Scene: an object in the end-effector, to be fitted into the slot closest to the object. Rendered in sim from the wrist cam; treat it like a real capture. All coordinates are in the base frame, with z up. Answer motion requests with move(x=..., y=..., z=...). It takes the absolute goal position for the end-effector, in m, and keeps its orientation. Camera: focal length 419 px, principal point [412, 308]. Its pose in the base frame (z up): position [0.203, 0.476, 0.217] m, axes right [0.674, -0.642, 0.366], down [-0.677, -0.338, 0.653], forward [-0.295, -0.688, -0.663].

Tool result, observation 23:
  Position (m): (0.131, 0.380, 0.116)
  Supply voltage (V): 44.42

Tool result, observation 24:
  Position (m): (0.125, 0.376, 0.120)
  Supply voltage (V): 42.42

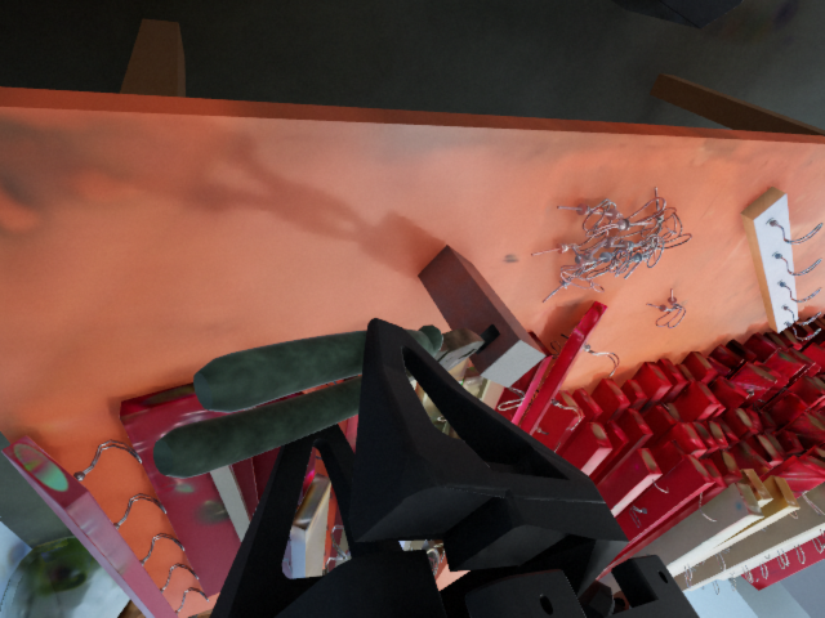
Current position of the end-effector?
(0.125, 0.376, 0.120)
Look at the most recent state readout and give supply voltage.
42.42 V
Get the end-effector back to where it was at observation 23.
move(x=0.131, y=0.380, z=0.116)
